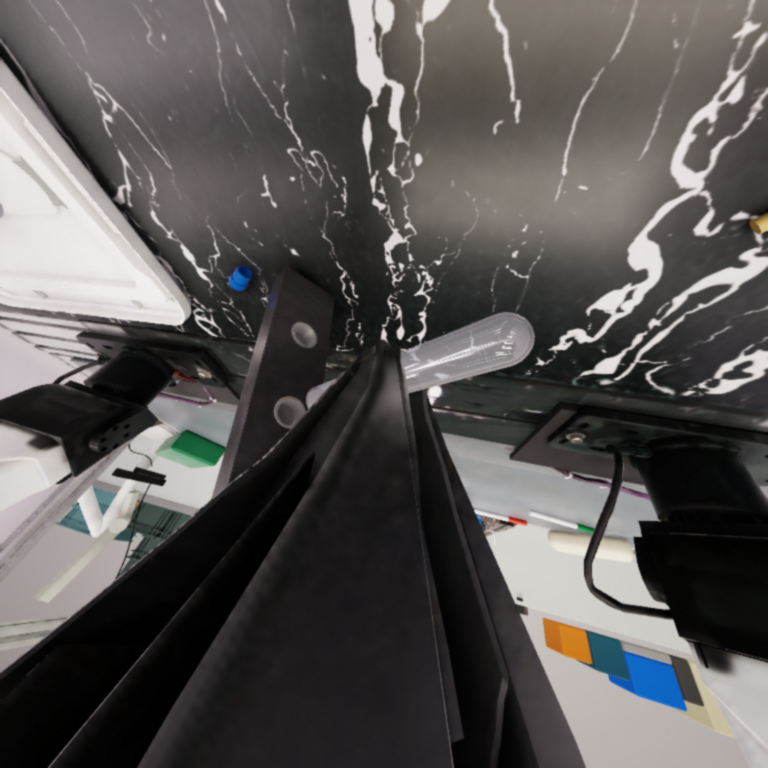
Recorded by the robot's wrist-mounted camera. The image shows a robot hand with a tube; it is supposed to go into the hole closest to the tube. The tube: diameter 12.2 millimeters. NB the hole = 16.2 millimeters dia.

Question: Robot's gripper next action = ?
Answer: Tilt the tube's rear end 3° up in the image, pivoting on its leading end. Shift the tube 12 mm away from the camera. Then guide it straight in.
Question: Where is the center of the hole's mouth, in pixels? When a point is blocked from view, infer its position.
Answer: x=290, y=412
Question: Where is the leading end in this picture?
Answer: x=319, y=401
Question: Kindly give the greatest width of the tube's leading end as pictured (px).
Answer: 30 px
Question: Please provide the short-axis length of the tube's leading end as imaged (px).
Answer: 25 px
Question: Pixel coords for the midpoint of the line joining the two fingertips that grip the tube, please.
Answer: x=364, y=385
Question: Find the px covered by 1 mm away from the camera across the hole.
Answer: 1.6
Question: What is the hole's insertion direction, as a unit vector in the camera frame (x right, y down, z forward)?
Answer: [-0.71, 0.29, 0.64]
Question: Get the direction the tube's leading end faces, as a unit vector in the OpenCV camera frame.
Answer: [-0.74, 0.23, 0.63]
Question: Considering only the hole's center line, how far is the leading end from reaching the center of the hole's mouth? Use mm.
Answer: 48 mm
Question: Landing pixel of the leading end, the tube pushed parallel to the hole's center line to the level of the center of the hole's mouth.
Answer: x=271, y=422
